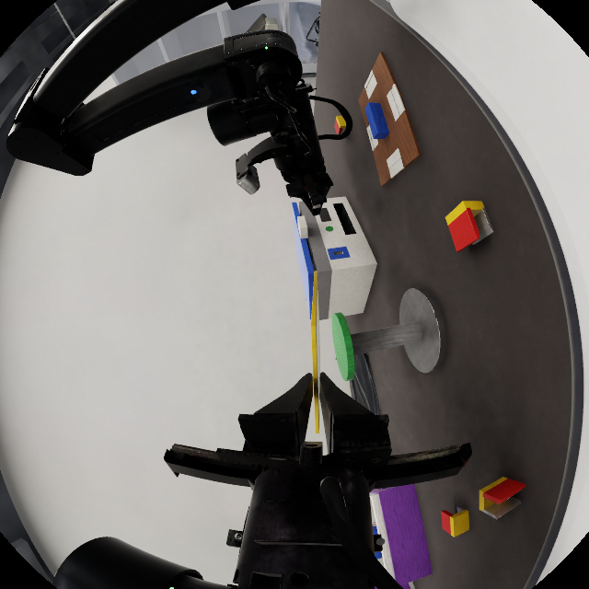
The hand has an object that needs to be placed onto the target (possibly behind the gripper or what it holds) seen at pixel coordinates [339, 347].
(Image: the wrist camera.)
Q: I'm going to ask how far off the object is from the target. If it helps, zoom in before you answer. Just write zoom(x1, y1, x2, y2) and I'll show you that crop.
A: zoom(180, 260, 460, 540)
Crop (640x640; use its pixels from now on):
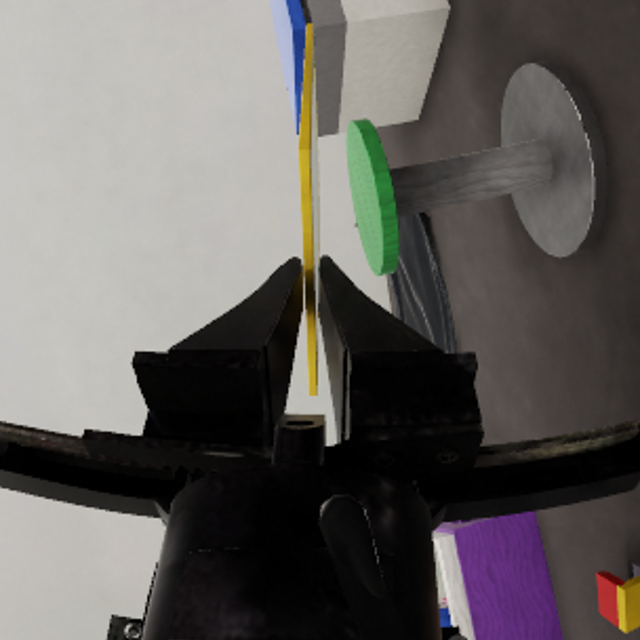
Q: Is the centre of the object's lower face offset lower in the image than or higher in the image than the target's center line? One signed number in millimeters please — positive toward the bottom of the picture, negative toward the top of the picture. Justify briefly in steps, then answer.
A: Leading end at (316, 186), target at (363, 198)
Gap along the axis ≈ 21.5 mm
Pushed straight on, it lands at (366, 177)
Its miss has a component of 20.3 px toward the top of the picture
Scale that way ≈ 2.26 px/mm
Offset = 20.3 / 2.26 = 9.0 mm
Answer: -9.0
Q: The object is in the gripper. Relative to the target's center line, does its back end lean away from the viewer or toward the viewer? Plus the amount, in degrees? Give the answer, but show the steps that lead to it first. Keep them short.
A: If it were straight, the object would be seen about 85° from end-on
It's seen about 91° from end-on
Its back end leans 91 - 85 = 6° away from the viewer, so its leading end points toward the viewer
Answer: 6° away
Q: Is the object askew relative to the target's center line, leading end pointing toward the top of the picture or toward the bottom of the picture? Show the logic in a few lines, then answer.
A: Leading end at (316, 186)
10 mm back along its center line: (292, 186)
If it were straight, that would be at (293, 190)
The difference has a component of 3.4 px toward the top of the picture
At about 2.35 px/mm, that's 3.4 / 2.35 = 1.4 mm
Its back end leans asin(1.4 / 10) = 8° that way, so its leading end points toward the bottom of the picture
Answer: Down
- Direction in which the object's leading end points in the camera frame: [0.99, -0.04, -0.11]
